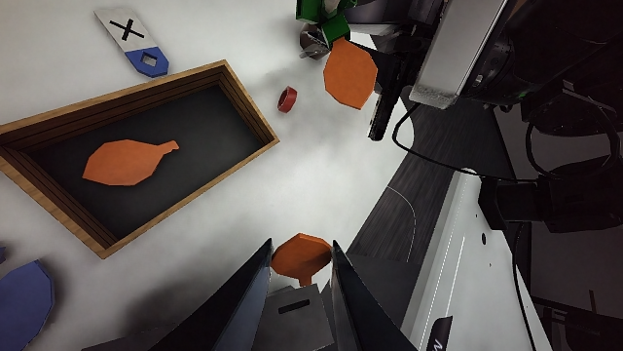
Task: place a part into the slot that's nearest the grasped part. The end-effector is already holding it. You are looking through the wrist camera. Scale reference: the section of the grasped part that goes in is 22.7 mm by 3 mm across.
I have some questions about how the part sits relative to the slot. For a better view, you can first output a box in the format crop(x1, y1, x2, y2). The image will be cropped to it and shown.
crop(240, 200, 390, 350)
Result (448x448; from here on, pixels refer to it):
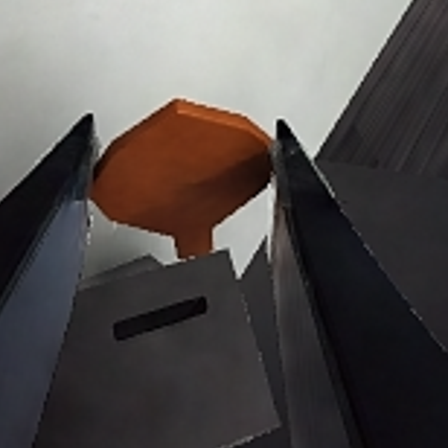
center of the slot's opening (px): (161, 317)
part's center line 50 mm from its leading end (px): (179, 131)
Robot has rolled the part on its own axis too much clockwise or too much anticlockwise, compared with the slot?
clockwise
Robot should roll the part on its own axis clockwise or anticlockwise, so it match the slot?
anticlockwise
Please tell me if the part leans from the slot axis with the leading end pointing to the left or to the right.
right
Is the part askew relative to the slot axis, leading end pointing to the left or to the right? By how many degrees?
right, 15°
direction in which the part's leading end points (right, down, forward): [0.03, 0.75, 0.66]
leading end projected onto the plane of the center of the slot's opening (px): (169, 289)
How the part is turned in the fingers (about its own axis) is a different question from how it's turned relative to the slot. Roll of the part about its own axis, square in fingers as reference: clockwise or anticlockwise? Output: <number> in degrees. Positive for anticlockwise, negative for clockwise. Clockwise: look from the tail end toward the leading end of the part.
12
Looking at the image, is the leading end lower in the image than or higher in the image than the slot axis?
higher
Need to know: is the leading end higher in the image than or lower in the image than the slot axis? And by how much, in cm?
higher, 0.60 cm
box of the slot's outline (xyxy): [112, 294, 209, 342]
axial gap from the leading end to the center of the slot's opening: 2.91 cm
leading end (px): (194, 249)
